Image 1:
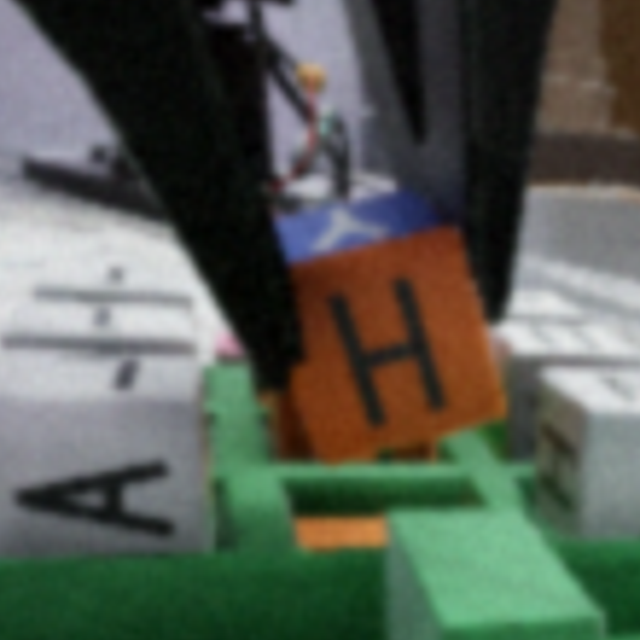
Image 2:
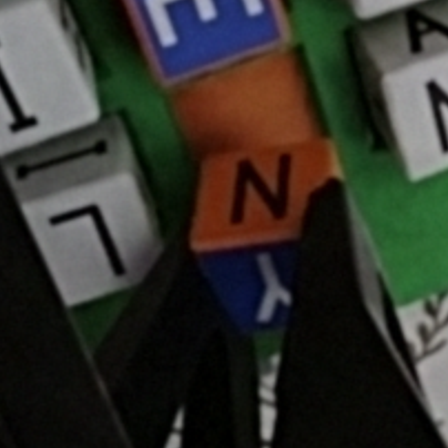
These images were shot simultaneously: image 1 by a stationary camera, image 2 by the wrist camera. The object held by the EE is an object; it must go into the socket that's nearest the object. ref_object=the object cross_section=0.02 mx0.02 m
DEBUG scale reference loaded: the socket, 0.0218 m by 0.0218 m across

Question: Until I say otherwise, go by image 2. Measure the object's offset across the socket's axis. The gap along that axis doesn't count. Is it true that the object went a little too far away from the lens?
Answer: Yes
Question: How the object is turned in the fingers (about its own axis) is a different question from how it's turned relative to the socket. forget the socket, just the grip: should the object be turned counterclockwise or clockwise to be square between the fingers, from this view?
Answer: counterclockwise
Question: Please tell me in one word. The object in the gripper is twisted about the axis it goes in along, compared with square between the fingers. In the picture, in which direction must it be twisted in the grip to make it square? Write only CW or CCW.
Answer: CCW
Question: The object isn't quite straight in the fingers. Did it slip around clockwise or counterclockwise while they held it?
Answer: It slipped around clockwise, 7.9 degrees.
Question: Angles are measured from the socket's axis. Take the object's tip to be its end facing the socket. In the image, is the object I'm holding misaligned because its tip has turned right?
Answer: Yes
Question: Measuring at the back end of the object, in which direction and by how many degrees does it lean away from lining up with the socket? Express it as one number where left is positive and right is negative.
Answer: +17.6°
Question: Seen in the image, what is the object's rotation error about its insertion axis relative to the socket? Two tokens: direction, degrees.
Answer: clockwise 2.1
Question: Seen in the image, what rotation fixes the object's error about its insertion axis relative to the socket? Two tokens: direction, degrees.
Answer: anticlockwise 2.1
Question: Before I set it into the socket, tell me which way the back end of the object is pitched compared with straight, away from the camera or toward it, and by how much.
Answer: Away from the camera by 5.0°
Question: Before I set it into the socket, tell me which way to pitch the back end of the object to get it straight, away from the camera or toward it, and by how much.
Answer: Toward the camera by 5.0°
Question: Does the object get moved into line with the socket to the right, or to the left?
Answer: left
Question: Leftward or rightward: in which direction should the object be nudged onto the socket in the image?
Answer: Leftward
